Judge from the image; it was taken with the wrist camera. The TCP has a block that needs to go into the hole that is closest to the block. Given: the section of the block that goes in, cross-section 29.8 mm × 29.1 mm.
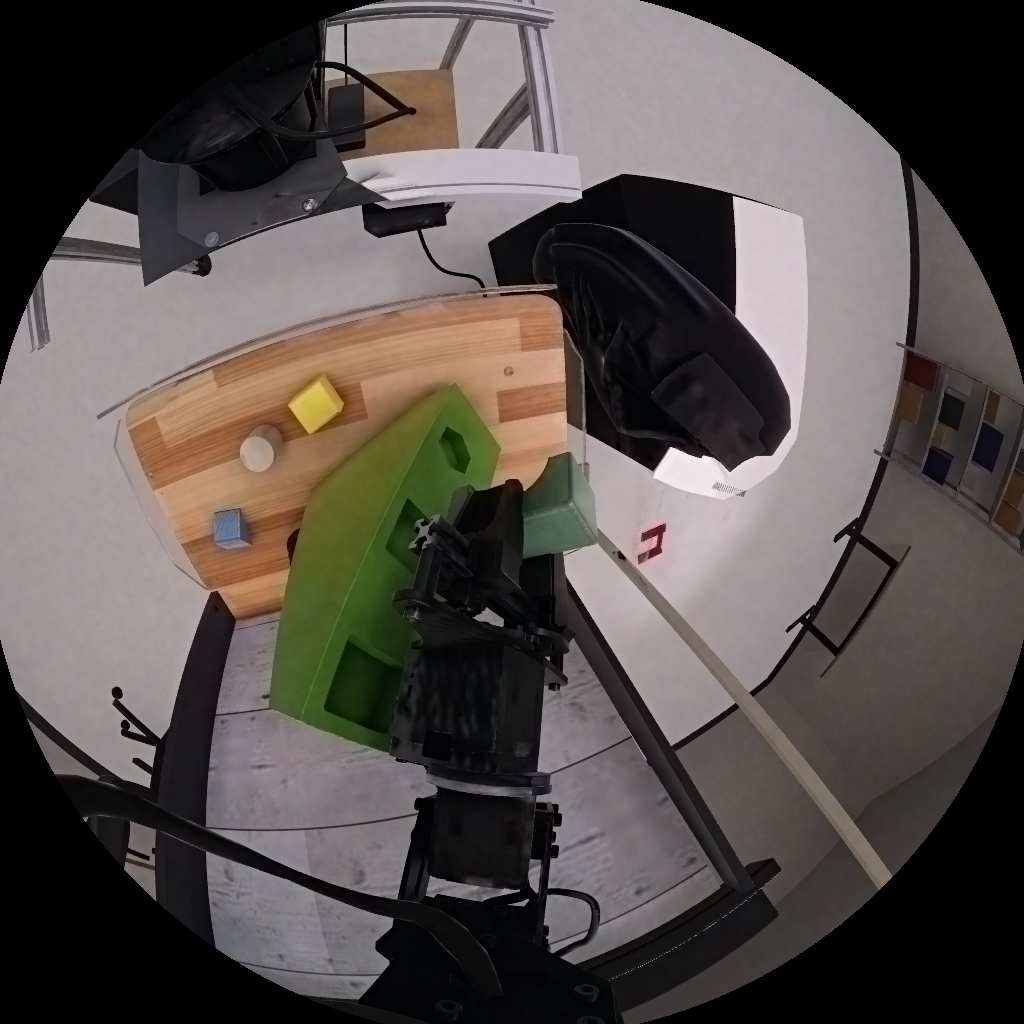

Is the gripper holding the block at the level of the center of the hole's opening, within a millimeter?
No

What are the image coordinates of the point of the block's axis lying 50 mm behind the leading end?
(559, 503)

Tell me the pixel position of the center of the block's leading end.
(463, 530)

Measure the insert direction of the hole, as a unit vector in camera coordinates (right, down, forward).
[-0.86, 0.24, 0.44]

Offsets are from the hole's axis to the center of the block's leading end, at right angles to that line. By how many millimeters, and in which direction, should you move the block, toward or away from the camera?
4.9 mm toward the camera

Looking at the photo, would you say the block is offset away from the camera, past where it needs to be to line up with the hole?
Yes

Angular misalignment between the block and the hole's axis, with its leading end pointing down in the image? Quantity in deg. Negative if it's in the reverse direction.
0

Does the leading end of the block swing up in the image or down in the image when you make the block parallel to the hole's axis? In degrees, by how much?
0 degrees

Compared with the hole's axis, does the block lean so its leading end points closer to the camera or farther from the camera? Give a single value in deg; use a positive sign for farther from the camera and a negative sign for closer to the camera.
-1

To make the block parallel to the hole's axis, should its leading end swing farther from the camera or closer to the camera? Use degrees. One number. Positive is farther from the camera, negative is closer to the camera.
1

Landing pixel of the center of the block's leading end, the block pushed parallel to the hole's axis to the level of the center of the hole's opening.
(424, 540)

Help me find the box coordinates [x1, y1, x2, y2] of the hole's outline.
[384, 497, 446, 588]

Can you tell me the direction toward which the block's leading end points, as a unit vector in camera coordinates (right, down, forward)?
[-0.87, 0.25, 0.43]

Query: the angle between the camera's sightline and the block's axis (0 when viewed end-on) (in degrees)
56 degrees

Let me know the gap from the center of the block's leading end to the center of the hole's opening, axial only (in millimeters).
26.2 mm

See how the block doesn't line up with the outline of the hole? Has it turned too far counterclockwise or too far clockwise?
counterclockwise

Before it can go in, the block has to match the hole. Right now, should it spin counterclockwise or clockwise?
clockwise

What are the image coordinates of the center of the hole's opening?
(418, 542)
